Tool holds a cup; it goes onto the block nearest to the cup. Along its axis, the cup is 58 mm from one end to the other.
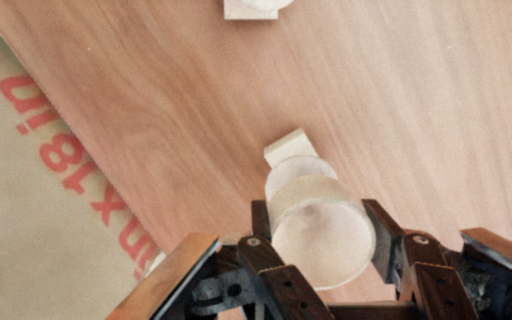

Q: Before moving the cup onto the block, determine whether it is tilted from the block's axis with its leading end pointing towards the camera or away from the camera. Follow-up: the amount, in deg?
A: 0°
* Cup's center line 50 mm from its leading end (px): (318, 237)
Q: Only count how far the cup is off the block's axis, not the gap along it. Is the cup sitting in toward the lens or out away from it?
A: out
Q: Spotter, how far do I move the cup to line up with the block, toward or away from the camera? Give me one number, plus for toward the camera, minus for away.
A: +5 mm
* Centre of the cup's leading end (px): (301, 186)
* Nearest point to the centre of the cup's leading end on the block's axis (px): (299, 179)
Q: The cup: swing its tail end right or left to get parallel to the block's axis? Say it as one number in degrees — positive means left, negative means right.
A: 1
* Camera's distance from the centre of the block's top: 22.1 cm
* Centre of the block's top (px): (294, 163)
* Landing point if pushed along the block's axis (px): (296, 169)
